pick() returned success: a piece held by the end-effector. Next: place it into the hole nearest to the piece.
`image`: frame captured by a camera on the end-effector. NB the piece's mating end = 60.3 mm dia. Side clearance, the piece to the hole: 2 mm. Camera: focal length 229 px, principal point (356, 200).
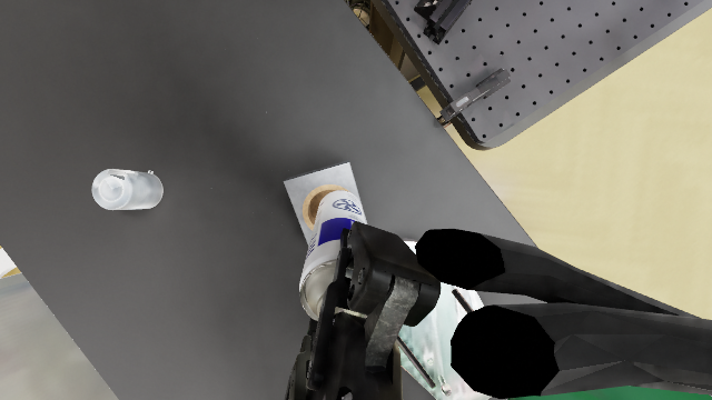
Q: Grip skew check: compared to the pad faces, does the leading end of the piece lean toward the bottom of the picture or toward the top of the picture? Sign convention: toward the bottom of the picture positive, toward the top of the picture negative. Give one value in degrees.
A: -0.6
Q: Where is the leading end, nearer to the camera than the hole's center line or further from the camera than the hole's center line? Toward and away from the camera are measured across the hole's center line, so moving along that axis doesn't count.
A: nearer
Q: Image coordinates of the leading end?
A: (340, 210)
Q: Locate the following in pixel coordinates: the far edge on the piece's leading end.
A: (338, 229)
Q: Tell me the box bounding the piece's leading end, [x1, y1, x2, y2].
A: [319, 190, 361, 229]
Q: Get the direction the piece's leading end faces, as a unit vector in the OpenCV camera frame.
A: [-0.07, -0.32, 0.95]
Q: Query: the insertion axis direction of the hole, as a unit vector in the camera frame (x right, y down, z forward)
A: [-0.06, -0.30, 0.95]
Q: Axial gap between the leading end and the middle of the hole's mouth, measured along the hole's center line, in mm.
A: Hard to tell from this far: probably 0 to 13 mm. A closer look would help.
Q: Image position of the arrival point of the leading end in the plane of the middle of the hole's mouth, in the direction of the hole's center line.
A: (340, 209)
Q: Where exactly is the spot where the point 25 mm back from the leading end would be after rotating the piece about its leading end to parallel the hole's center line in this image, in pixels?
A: (340, 216)
